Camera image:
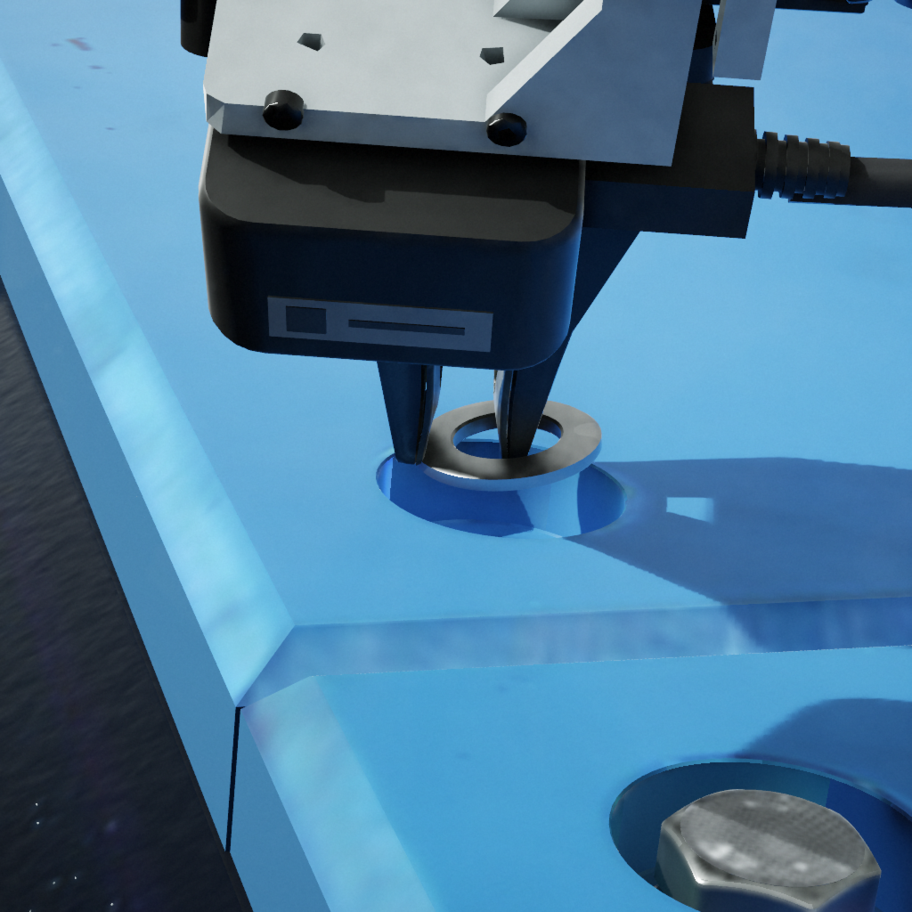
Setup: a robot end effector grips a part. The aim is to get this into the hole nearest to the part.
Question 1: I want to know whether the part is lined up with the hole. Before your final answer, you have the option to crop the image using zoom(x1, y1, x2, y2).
zoom(160, 250, 660, 750)
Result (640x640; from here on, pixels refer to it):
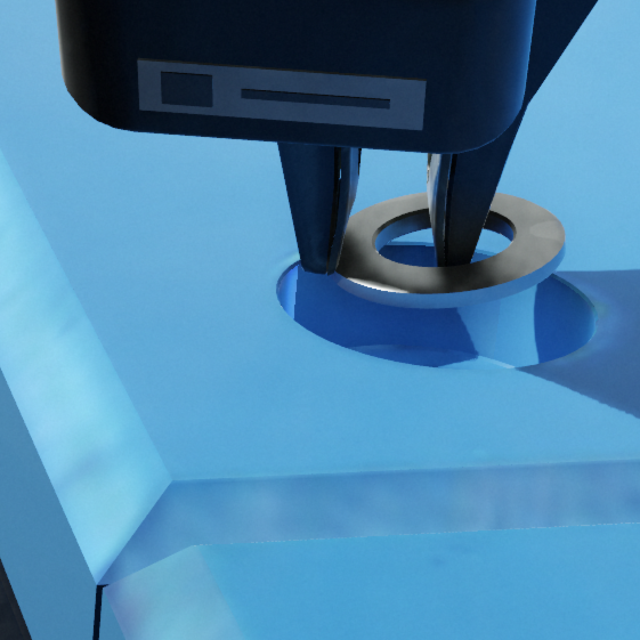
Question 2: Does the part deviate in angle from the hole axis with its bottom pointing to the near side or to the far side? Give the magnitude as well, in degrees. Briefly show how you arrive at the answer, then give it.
If it were straight, the part would be seen about 68° from end-on
It's seen about 65° from end-on
Its back end leans 68 - 65 = 3° to the near side, so its bottom points to the far side
Final answer: 3° to the far side
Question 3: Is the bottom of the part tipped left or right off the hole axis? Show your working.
Bottom at (445, 256)
10 mm back along its center line: (439, 182)
If it were straight, that would be at (454, 181)
The difference has a component of 13.8 px left
At about 8.13 px/mm, that's 13.8 / 8.13 = 1.7 mm
Its back end leans asin(1.7 / 10) = 10° that way, so its bottom points right
Final answer: right
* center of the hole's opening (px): (437, 302)
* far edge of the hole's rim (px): (443, 244)
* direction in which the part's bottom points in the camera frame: [0.08, 0.90, 0.42]
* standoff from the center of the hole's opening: 6.5 mm
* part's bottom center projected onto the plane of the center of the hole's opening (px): (440, 304)
